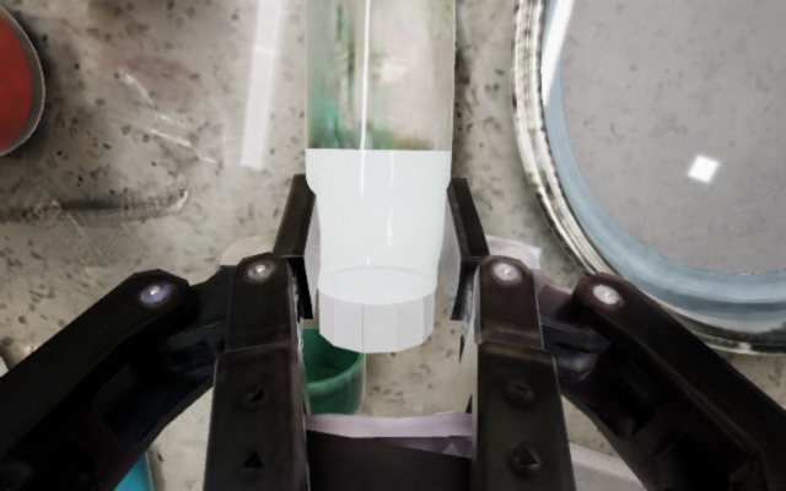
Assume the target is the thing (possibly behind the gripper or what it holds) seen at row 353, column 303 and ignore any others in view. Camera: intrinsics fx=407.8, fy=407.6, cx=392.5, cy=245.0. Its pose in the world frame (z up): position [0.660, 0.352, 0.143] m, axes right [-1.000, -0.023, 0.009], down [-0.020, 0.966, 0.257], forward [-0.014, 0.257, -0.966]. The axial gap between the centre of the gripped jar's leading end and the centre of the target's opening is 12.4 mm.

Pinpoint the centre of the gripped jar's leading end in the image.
[376, 325]

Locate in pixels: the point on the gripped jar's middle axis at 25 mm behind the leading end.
[377, 250]

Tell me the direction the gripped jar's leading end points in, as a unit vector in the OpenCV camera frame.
[-0.01, 0.97, 0.24]

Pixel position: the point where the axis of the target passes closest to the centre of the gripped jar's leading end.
[302, 319]

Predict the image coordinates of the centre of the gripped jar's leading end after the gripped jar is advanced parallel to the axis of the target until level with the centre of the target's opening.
[376, 360]

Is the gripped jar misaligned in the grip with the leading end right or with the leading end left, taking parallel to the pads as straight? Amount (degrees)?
0 deg

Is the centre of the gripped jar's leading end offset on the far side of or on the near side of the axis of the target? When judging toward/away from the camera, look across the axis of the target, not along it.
Near side

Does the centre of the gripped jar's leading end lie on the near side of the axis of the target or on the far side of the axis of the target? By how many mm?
7.2 mm to the near side

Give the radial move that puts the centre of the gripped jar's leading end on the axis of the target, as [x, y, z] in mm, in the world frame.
[24.6, 0.2, -4.3]

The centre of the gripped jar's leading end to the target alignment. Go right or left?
Left

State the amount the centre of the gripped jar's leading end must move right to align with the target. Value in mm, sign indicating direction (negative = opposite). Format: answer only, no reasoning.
-23.9

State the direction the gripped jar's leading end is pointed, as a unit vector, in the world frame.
[-0.01, 1.00, 0.02]

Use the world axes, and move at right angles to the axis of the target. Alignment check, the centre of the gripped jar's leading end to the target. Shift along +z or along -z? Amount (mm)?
4.3 mm -z

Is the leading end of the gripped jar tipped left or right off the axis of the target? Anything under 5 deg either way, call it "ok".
ok
